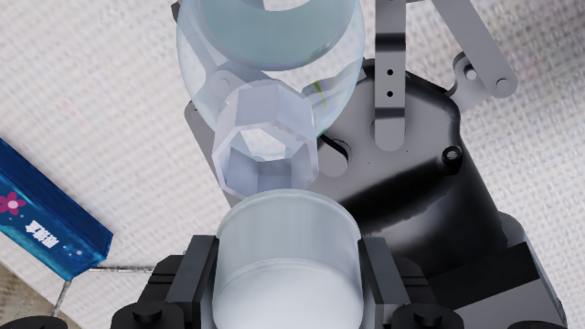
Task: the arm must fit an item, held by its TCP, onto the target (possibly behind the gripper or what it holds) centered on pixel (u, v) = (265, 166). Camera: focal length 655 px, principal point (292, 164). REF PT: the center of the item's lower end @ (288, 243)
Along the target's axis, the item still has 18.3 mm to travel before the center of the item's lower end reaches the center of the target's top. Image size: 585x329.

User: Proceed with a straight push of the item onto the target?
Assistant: No. Move the item 5.9 mm left and 9.0 mm closer to the camera. Then guide it straight on.
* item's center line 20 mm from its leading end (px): (287, 310)
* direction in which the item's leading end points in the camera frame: [0.00, -0.61, 0.79]
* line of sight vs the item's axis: 44°
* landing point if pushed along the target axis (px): (288, 194)
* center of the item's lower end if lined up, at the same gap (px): (263, 214)
